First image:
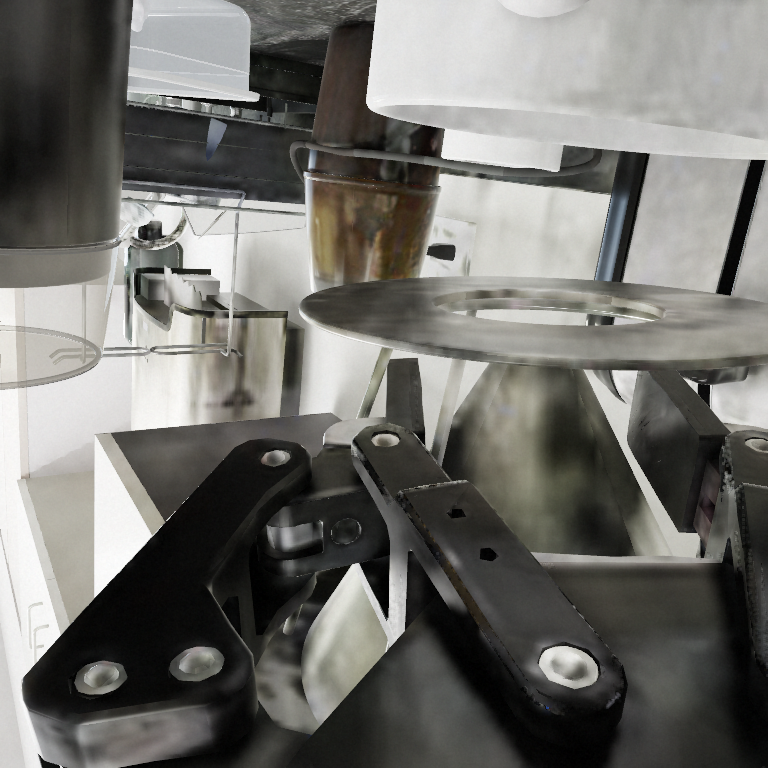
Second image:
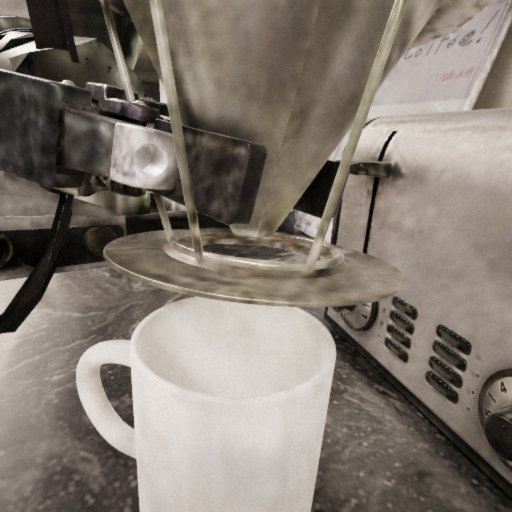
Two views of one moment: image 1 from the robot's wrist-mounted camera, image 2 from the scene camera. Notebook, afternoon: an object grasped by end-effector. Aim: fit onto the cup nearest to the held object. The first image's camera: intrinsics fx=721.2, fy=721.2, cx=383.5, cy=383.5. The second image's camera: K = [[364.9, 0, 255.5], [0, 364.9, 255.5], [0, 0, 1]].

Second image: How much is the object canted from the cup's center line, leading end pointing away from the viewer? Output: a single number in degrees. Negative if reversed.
-6
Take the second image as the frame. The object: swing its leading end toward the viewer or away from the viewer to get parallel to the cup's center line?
away
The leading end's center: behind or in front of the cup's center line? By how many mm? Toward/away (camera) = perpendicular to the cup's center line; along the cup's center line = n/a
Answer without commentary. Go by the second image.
in front, 2.9 mm
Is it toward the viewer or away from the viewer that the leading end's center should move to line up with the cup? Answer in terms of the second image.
away
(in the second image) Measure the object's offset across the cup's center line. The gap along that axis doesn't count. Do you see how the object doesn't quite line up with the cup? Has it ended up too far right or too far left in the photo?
It's ended up too far right.
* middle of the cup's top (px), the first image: [578, 134]
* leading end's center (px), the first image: [546, 304]
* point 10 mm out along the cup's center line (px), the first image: [568, 190]
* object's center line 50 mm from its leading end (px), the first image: [529, 527]
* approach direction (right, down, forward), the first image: [0.11, -0.95, -0.29]
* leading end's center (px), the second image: [255, 257]
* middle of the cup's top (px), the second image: [235, 333]
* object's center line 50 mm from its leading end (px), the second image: [270, 109]
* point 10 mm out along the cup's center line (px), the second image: [236, 309]
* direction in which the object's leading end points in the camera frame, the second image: [-0.10, 0.97, 0.21]
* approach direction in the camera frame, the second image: [-0.06, 0.95, 0.30]
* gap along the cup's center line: 32.6 mm
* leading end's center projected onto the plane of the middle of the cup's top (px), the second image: [250, 337]
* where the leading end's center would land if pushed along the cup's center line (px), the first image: [576, 136]
